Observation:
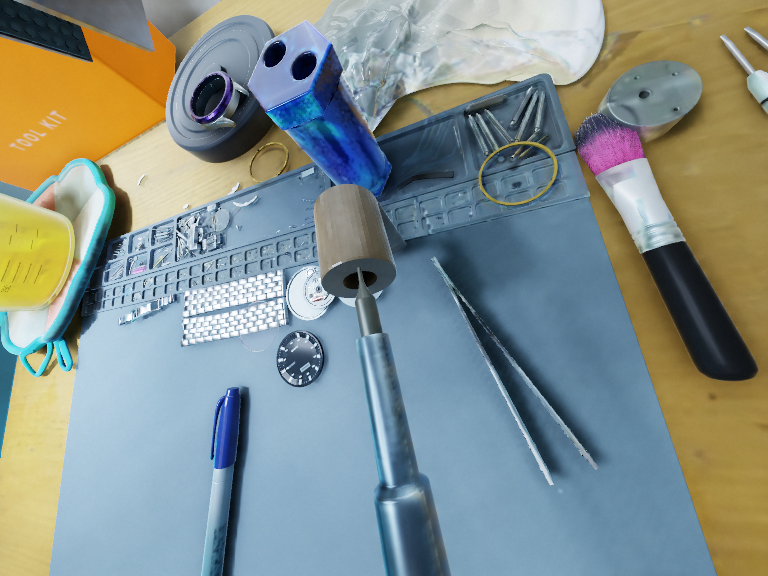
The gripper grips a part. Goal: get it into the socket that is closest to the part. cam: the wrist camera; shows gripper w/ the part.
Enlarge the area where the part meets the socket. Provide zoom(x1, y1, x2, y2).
zoom(240, 200, 460, 420)
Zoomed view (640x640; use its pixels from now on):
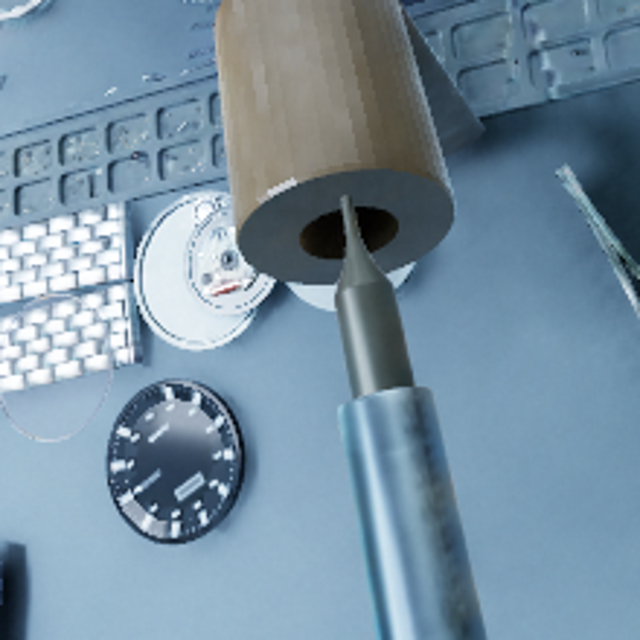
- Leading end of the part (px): (345, 197)
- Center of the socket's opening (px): (349, 234)
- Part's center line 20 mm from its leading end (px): (389, 420)
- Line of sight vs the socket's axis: 60.0 degrees
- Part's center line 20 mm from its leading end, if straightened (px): (388, 415)
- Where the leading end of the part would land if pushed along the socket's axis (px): (342, 182)
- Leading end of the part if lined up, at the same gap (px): (352, 249)

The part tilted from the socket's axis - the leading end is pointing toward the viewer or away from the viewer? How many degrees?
Toward, 6.0 degrees

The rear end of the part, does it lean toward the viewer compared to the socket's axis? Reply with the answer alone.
No

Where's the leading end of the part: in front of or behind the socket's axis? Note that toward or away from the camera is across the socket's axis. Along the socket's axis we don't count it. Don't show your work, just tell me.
In front

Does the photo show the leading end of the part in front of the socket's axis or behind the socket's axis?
In front
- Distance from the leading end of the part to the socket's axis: 9.6 mm
